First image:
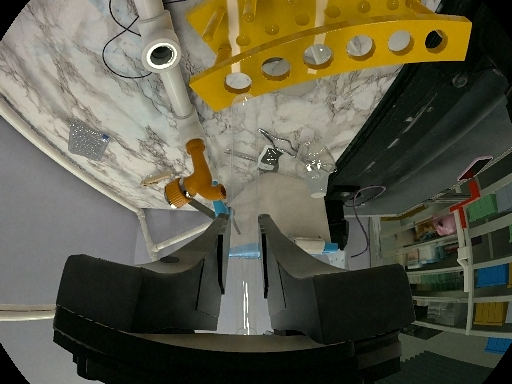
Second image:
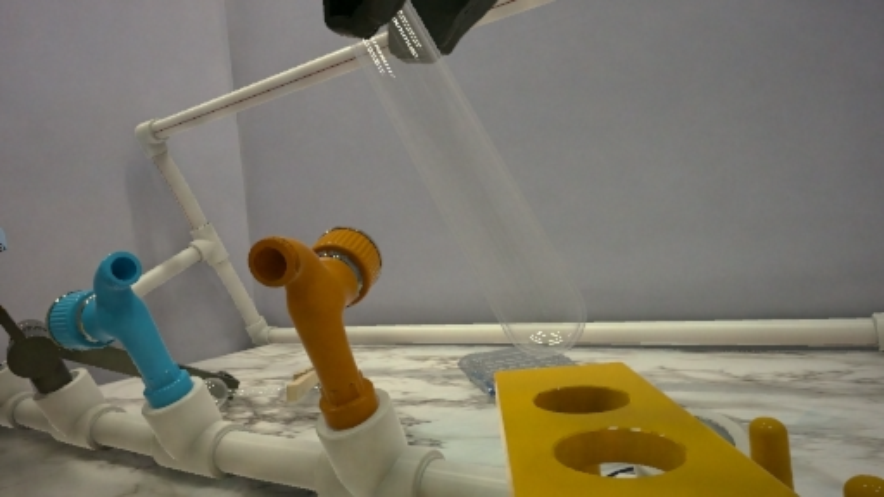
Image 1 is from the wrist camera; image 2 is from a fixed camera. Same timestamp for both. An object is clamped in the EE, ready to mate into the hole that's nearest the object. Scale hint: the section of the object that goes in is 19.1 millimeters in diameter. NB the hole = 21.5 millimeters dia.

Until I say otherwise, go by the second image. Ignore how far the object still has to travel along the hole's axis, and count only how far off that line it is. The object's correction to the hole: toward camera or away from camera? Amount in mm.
Away from camera, 5.7 mm.
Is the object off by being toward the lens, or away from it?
Toward the lens, 5.7 mm.
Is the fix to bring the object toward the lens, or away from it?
Away from the lens, 5.7 mm.
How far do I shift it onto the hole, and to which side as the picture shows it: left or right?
2.7 mm to the right
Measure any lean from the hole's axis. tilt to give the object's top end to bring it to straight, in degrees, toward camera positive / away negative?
+8°
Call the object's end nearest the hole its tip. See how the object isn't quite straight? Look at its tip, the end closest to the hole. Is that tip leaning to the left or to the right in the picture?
Right
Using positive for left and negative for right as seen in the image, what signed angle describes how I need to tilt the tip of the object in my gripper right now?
24°
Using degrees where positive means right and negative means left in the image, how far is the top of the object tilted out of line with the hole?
-24°
